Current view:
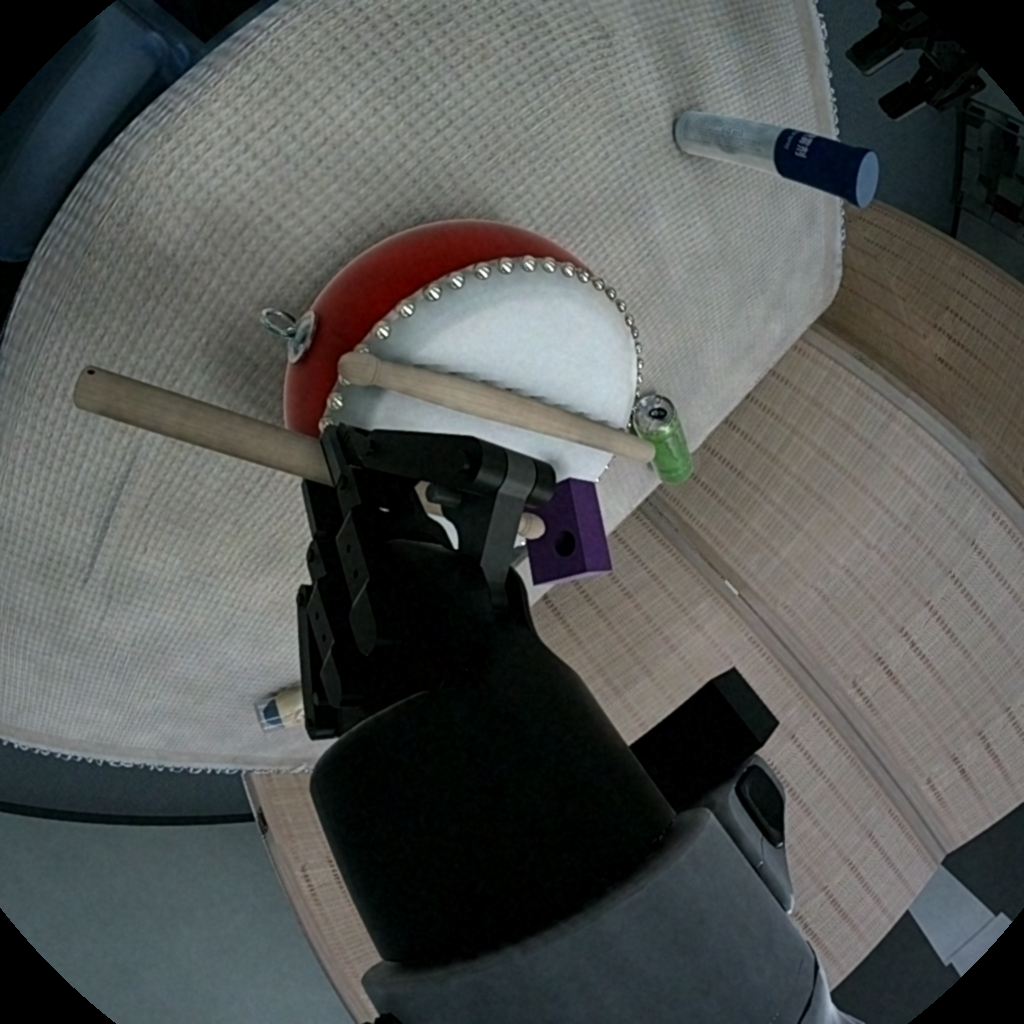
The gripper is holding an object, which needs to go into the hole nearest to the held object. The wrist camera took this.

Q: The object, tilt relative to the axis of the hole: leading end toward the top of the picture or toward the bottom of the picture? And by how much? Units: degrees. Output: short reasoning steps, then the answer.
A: Leading end at (541, 529)
50 mm back along its center line: (468, 507)
If it were straight, that would be at (472, 526)
The difference has a component of 19.0 px toward the top of the picture
At about 2.05 px/mm, that's 19.0 / 2.05 = 9.3 mm
Its rear end leans asin(9.3 / 50) = 11° that way, so its leading end points toward the bottom of the picture
So: 11 degrees down

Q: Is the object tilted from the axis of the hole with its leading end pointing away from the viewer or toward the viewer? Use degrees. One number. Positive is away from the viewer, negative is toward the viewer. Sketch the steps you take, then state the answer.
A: If it were straight, the object would be seen about 42° from end-on
It's seen about 48° from end-on
Its rear end leans 48 - 42 = 6° away from the viewer, so its leading end points toward the viewer
So: -6

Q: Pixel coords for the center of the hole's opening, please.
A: (564, 543)

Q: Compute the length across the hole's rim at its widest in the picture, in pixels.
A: 26

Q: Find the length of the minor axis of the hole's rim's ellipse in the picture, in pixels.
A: 20

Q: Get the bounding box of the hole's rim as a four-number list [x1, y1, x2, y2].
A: [554, 530, 575, 556]

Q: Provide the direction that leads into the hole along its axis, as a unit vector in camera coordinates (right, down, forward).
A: [0.72, 0.06, 0.69]

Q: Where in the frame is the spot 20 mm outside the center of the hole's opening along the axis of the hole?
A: (542, 543)

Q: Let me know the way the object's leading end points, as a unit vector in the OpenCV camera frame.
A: [0.76, 0.24, 0.61]

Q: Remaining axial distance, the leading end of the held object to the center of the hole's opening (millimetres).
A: 19.2 mm

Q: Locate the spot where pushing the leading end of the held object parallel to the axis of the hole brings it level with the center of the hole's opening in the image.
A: (563, 530)
